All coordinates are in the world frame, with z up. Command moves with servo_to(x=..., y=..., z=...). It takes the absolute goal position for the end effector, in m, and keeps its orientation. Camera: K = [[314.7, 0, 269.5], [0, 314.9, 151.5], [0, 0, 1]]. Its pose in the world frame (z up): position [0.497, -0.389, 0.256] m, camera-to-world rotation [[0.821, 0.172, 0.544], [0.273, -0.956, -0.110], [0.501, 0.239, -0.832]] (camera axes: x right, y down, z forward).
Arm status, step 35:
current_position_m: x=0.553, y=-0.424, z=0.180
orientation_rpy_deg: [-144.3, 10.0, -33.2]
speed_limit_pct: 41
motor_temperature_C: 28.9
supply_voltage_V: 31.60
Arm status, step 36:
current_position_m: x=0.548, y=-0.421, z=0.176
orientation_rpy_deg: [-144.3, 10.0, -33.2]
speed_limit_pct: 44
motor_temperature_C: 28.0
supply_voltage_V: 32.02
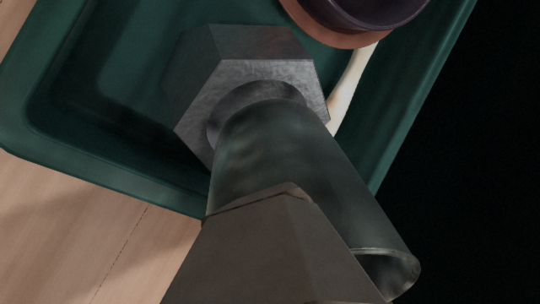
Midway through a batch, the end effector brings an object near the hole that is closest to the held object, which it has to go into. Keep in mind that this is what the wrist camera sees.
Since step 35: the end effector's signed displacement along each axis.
x=-0.005, y=0.003, z=-0.004
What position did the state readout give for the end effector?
x=0.548, y=-0.421, z=0.176
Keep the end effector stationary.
servo_to(x=0.548, y=-0.421, z=0.176)
